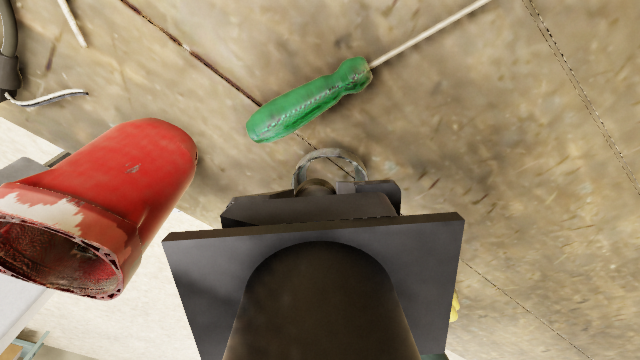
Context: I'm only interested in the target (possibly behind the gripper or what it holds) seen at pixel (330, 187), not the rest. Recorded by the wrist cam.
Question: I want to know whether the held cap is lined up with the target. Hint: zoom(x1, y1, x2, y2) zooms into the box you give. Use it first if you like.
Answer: zoom(200, 110, 370, 280)
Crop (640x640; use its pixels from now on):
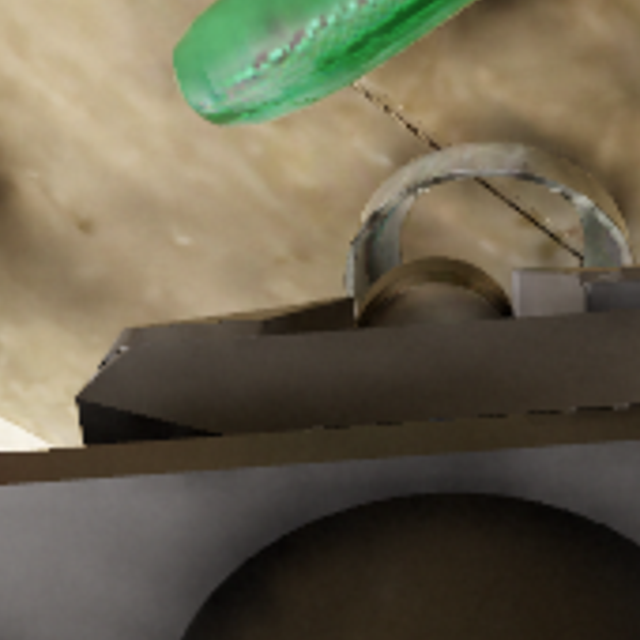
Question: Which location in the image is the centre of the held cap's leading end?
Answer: x=436, y=330
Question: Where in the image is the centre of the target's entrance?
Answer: x=489, y=293
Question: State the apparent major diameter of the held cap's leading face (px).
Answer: 160
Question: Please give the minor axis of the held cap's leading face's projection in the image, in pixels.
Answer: 145
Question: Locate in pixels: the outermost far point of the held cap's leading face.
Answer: x=433, y=401
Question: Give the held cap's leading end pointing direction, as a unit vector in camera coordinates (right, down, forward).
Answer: [-0.03, -0.35, 0.94]
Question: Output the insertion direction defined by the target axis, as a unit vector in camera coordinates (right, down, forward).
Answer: [0.06, -0.62, 0.79]
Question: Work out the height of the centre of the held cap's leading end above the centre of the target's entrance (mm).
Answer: 17.6
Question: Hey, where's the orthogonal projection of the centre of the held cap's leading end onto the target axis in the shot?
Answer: x=487, y=349
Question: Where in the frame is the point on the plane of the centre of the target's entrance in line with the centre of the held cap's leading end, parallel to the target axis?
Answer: x=441, y=274
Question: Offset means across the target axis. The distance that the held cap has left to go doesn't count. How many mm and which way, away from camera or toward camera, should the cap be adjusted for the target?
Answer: 4.2 mm away from the camera.
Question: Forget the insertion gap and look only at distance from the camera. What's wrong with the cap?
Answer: Too close to the camera.
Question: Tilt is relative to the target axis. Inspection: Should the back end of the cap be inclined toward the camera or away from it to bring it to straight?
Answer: The back end should be inclined 18° away from the camera.
